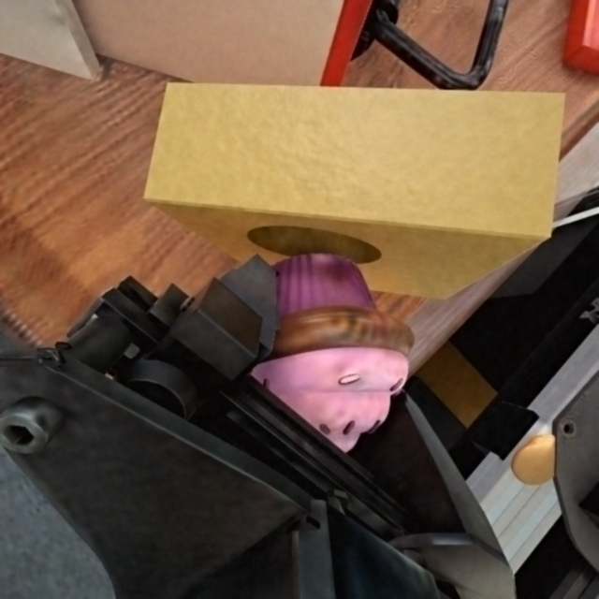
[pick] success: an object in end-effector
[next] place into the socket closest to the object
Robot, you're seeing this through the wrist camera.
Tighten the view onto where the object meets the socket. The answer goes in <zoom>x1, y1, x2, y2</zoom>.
<zoom>140, 130, 510, 500</zoom>
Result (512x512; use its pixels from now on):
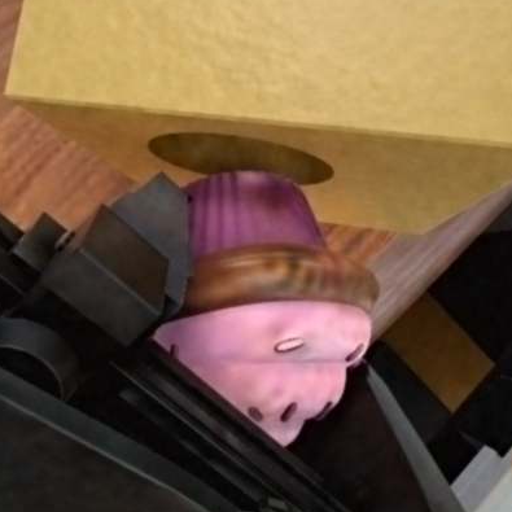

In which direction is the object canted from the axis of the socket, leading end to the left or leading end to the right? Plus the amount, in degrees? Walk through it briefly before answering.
Leading end at (234, 200)
30 mm back along its center line: (247, 333)
If it were straight, that would be at (213, 333)
The difference has a component of 32.5 px to the right
At about 4.72 px/mm, that's 32.5 / 4.72 = 6.9 mm
Its tail end leans asin(6.9 / 30) = 13° that way, so its leading end points to the left
Final answer: Left, 13 degrees

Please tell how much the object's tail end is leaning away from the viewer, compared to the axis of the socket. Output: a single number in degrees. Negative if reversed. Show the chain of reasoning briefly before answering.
If it were straight, the object would be seen about 81° from end-on
It's seen about 65° from end-on
Its tail end leans 81 - 65 = 16° toward the viewer, so its leading end points away from the viewer
Final answer: -16

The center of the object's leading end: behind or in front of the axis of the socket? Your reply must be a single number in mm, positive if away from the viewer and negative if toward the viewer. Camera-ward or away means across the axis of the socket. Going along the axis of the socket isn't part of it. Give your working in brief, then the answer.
Leading end at (234, 200), socket at (239, 163)
Gap along the axis ≈ 7.2 mm
Pushed straight in, it lands at (239, 170)
Its miss has a component of 6.9 px away from the viewer
Scale that way ≈ 1.03 px/mm
Offset = 6.9 / 1.03 = 6.7 mm
Final answer: 6.7
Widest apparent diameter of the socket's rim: 189 px
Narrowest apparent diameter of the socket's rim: 45 px
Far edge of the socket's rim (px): (236, 181)
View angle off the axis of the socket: 77 degrees
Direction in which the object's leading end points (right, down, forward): [-0.08, -0.93, 0.37]
